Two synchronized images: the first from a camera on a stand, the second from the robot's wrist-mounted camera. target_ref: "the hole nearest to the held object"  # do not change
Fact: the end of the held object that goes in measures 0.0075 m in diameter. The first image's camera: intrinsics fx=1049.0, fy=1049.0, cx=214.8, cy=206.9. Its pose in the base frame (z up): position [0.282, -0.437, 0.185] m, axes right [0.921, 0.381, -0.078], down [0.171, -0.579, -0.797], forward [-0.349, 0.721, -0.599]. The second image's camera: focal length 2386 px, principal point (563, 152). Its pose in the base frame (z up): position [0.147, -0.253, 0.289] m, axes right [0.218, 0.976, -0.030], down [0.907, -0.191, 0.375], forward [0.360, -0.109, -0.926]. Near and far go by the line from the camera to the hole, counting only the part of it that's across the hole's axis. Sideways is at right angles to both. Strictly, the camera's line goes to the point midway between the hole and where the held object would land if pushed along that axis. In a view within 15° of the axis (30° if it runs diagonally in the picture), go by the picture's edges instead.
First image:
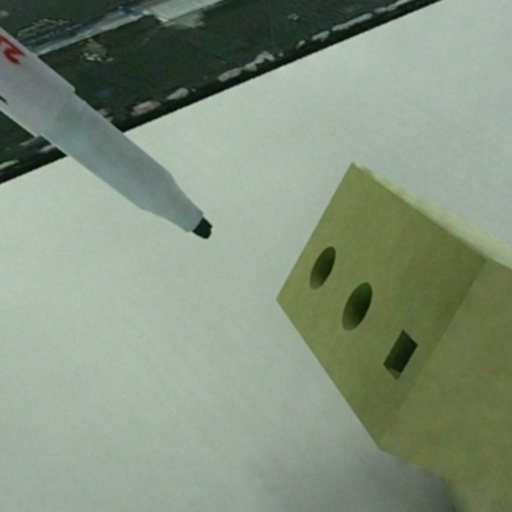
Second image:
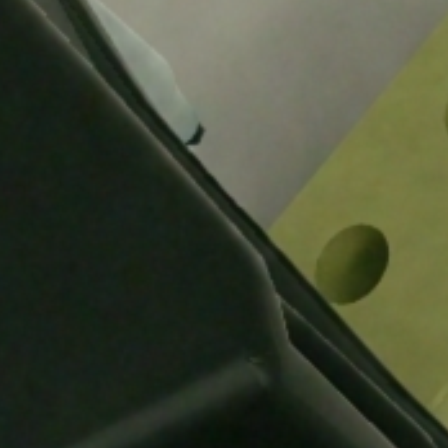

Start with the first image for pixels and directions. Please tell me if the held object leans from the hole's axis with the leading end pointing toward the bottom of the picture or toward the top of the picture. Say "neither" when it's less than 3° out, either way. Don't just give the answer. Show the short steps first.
Leading end at (212, 236)
30 mm back along its center line: (72, 125)
If it were straight, that would be at (50, 159)
The difference has a component of 40.0 px toward the top of the picture
At about 6.23 px/mm, that's 40.0 / 6.23 = 6.4 mm
Its tail end leans asin(6.4 / 30) = 12° that way, so its leading end points toward the bottom of the picture
=> Down
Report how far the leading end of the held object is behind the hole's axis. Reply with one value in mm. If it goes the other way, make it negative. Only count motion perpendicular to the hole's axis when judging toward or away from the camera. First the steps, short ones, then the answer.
The first image: leading end at (212, 236), hole at (356, 306)
The second image: leading end at (195, 139), hole at (351, 264)
Let g be the gap along the axis, d the offset away from the first image's camera, and s the offset downward in the first image
s ≈ -0.3 mm
In the first image it looks 26.6 mm out along the axis: 0.9 g + 0.43 d = 26.6
In the second image it looks -0.7 mm across the axis (down is positive): -0.99 d + 0.11 s = -0.7
Solving: g = 29.2 mm, d = 0.7 mm
=> 0.7
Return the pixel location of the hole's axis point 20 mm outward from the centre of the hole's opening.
(259, 260)
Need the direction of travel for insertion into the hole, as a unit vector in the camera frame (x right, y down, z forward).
[0.86, 0.42, 0.28]
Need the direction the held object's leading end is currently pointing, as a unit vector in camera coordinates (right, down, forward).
[0.75, 0.60, 0.27]
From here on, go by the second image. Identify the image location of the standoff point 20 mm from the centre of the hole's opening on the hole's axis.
(244, 184)
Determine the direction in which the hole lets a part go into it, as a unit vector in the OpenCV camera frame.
[0.47, 0.43, 0.77]
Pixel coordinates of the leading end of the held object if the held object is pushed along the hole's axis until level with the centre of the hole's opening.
(357, 259)
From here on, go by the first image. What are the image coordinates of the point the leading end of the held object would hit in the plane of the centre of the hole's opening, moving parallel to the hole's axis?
(356, 304)
